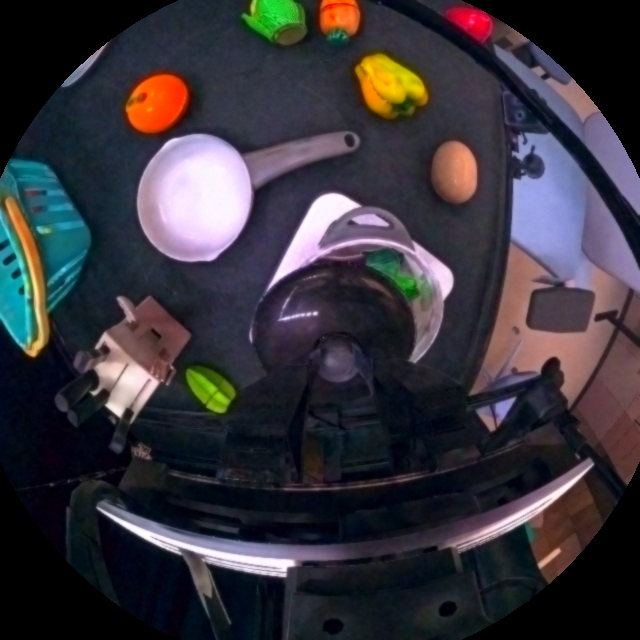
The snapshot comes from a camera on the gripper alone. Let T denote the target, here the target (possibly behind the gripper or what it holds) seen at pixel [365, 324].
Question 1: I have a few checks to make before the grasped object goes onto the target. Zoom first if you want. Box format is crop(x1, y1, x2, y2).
crop(140, 120, 520, 500)
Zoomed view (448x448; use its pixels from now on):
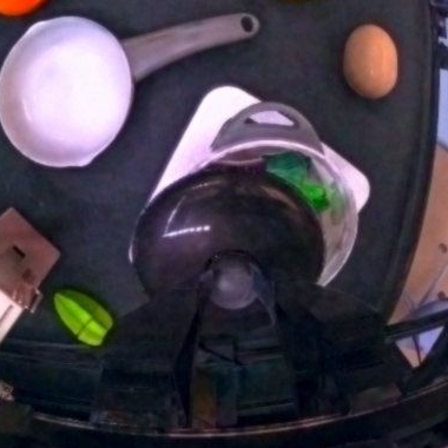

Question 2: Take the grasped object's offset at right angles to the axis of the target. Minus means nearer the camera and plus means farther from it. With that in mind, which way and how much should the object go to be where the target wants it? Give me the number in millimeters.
-7 mm

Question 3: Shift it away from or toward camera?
Toward

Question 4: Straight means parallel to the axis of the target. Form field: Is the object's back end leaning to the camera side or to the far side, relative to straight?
The back end leans 2° to the camera side.

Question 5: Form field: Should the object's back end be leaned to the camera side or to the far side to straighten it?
The back end should be leaned 2° to the far side.
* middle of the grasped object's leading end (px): (229, 262)
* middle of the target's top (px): (266, 241)
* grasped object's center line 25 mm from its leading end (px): (232, 289)
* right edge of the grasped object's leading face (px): (324, 242)
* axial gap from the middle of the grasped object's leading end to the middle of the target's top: 3 mm
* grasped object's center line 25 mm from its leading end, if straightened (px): (233, 290)
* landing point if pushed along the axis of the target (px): (229, 259)
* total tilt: 2°
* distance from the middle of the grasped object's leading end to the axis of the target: 24 mm
